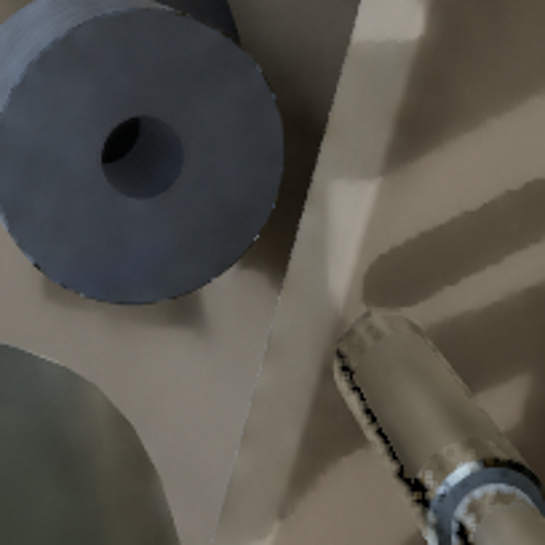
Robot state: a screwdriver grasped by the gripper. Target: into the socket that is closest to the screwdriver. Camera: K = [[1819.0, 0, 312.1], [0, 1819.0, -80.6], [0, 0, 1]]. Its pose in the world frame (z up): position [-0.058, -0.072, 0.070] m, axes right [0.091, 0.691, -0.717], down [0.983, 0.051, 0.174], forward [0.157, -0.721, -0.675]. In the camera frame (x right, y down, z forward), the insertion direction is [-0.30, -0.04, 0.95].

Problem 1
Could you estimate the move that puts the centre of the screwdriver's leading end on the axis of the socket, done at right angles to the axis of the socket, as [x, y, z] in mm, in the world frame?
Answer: [0.1, 0.1, -0.2]
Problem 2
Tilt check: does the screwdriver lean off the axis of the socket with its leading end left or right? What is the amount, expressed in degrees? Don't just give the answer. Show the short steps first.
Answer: Leading end at (356, 324)
30 mm back along its center line: (435, 439)
If it were straight, that would be at (474, 415)
The difference has a component of 38.1 px left
At about 11.41 px/mm, that's 38.1 / 11.41 = 3.3 mm
Its back end leans asin(3.3 / 30) = 6° that way, so its leading end points right
Answer: 6° right
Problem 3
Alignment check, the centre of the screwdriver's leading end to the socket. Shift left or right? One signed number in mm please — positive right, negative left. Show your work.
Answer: Leading end at (356, 324), socket at (142, 157)
Gap along the axis ≈ 100.3 mm
Pushed straight in, it lands at (141, 156)
Its miss has a component of 1.4 px left
Scale that way ≈ 6.53 px/mm
Offset = 1.4 / 6.53 = 0.2 mm
Answer: 0.2
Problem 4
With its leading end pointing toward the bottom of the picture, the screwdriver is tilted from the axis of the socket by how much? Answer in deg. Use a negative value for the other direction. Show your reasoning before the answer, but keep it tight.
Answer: Leading end at (356, 324)
30 mm back along its center line: (435, 439)
If it were straight, that would be at (474, 415)
The difference has a component of 21.2 px toward the bottom of the picture
At about 12.04 px/mm, that's 21.2 / 12.04 = 1.8 mm
Its back end leans asin(1.8 / 30) = 3° that way, so its leading end points toward the top of the picture
Answer: -3
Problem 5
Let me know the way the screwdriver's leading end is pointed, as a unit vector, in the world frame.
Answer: [0.04, -0.84, -0.54]
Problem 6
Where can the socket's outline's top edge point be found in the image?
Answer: (142, 115)
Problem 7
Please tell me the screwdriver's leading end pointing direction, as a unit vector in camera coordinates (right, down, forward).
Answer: [-0.19, -0.10, 0.98]
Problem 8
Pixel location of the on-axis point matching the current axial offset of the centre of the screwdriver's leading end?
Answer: (358, 325)
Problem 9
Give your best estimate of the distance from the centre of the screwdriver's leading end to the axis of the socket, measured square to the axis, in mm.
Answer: 0.2
